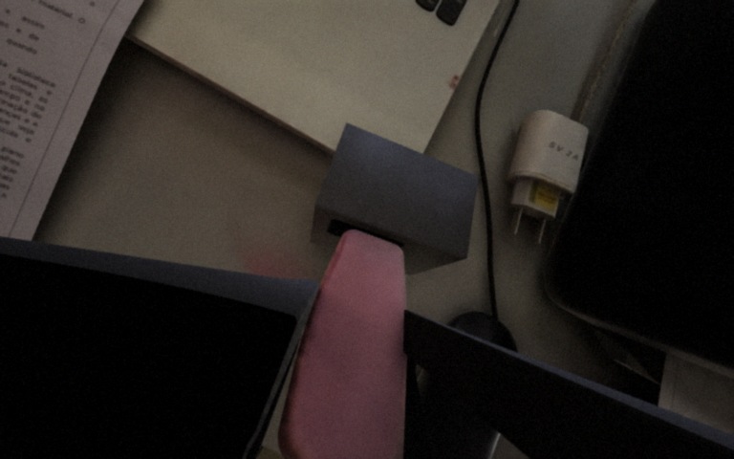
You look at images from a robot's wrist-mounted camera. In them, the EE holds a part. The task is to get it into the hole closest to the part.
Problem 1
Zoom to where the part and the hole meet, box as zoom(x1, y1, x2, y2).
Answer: zoom(190, 79, 570, 459)
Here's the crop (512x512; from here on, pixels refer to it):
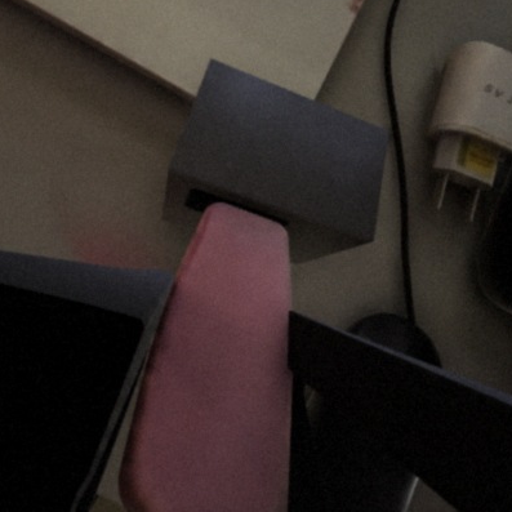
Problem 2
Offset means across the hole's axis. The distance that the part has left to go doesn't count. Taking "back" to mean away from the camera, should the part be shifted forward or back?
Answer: back
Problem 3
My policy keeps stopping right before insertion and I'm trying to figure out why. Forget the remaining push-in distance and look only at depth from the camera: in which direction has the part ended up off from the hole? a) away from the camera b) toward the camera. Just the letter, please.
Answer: b
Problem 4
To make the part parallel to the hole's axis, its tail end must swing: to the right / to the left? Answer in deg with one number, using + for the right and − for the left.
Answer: -4
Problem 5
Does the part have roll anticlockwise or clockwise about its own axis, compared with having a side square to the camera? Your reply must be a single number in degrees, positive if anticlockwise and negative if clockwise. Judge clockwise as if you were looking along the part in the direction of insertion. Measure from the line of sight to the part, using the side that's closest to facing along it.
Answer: -14
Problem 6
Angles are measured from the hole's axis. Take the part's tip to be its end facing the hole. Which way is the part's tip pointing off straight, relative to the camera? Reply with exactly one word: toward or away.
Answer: away
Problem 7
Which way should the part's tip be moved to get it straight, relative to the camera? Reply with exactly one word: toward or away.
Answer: toward
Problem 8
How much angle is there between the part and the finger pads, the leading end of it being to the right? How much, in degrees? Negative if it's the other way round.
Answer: 0
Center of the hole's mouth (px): (234, 213)
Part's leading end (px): (240, 227)
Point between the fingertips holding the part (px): (216, 316)
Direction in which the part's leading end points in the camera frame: [0.13, -0.69, 0.71]
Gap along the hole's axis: 4.8 mm
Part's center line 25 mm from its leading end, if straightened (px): (213, 321)
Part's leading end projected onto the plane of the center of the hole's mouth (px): (244, 211)
